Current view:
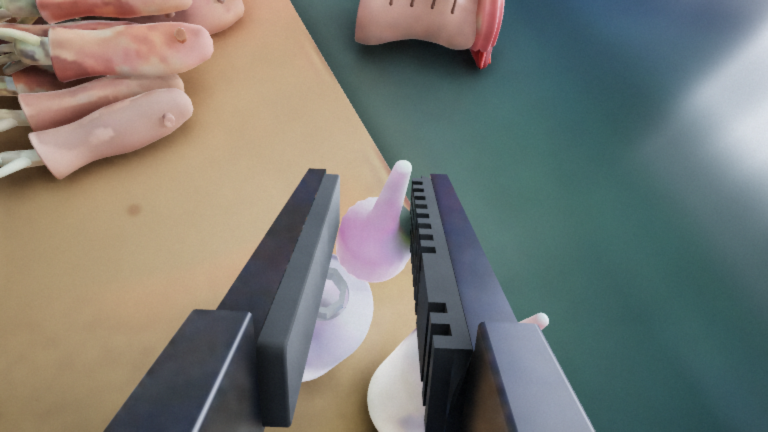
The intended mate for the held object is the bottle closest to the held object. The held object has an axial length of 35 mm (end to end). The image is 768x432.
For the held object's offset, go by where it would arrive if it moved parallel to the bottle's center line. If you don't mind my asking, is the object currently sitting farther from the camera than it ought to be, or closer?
farther
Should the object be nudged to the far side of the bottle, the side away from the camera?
No
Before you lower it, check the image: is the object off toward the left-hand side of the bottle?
No
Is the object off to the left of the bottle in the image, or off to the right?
It's off to the right.
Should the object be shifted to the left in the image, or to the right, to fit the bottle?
It should be shifted to the left.
